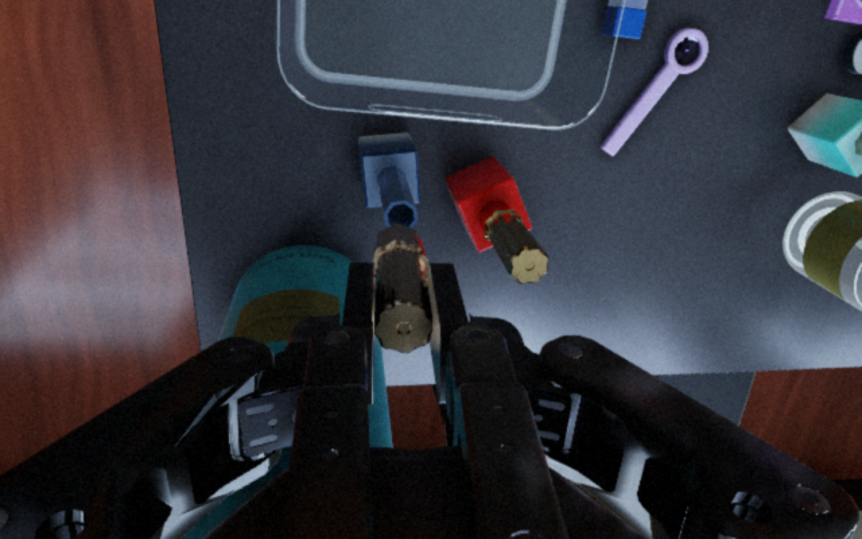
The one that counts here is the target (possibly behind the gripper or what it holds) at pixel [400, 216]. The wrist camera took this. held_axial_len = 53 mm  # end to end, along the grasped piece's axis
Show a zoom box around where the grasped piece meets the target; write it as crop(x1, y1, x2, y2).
crop(310, 160, 490, 340)
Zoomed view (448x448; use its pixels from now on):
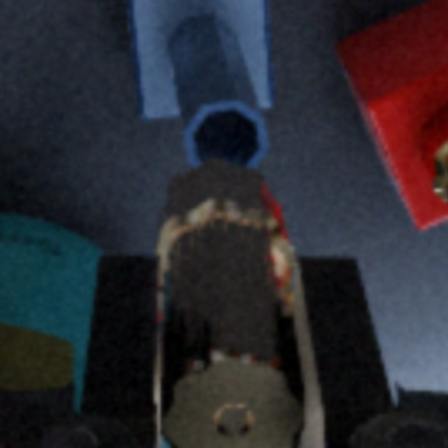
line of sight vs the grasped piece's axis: 23°
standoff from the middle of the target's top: 29 mm
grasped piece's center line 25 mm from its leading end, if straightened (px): [236, 295]
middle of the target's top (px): [226, 141]

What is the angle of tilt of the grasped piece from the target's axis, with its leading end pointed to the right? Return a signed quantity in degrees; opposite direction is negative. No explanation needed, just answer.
3

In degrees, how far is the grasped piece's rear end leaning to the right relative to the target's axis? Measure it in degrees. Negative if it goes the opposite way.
-3
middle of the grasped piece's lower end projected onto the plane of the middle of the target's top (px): [203, 143]

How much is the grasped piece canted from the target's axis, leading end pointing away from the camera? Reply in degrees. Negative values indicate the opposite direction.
0

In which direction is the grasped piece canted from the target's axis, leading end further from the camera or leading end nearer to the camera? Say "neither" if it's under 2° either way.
neither
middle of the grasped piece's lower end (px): [219, 216]
